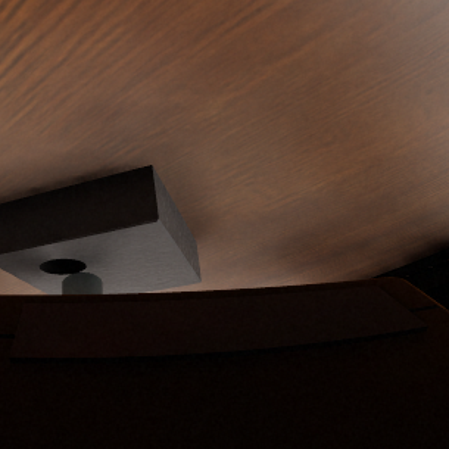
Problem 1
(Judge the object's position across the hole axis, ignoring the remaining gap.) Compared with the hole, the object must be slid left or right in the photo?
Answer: Left

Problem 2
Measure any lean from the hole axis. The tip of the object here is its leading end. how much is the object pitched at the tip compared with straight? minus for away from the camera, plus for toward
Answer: -12°
